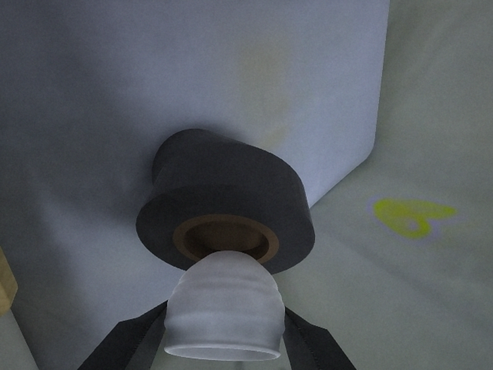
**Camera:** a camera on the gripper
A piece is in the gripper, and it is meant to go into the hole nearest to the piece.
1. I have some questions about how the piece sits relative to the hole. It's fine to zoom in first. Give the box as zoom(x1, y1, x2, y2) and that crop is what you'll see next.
zoom(140, 140, 370, 370)
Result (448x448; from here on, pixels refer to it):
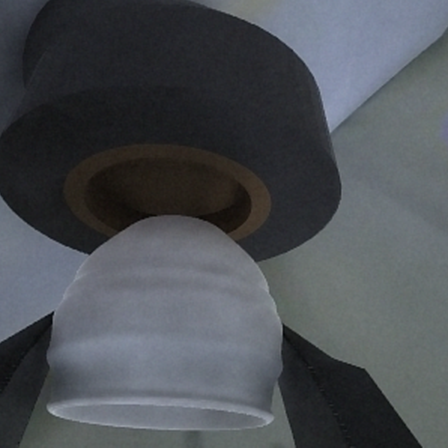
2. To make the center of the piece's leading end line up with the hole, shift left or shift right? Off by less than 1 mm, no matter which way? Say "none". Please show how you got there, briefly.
Leading end at (176, 237), hole at (168, 206)
Gap along the axis ≈ 10.0 mm
Pushed straight in, it lands at (179, 208)
Its miss has a component of 11.3 px right
Scale that way ≈ 2.98 px/mm
Offset = 11.3 / 2.98 = 3.8 mm
Answer: left
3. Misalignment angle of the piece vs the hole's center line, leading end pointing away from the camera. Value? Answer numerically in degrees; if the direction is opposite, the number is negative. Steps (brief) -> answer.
If it were straight, the piece would be seen about 66° from end-on
It's seen about 66° from end-on
Its tail end leans 66 - 66 = 0°
Answer: 0
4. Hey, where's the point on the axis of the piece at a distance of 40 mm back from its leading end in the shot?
(163, 393)
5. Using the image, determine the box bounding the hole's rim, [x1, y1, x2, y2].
[83, 157, 251, 242]
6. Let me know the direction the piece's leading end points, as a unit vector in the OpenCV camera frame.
[0.03, -0.71, 0.71]
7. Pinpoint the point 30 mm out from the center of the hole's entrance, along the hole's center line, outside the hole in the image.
(157, 303)
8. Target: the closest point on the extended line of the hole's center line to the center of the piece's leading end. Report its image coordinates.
(164, 235)
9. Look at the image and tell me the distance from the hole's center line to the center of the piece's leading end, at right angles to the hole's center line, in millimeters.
3.9 mm
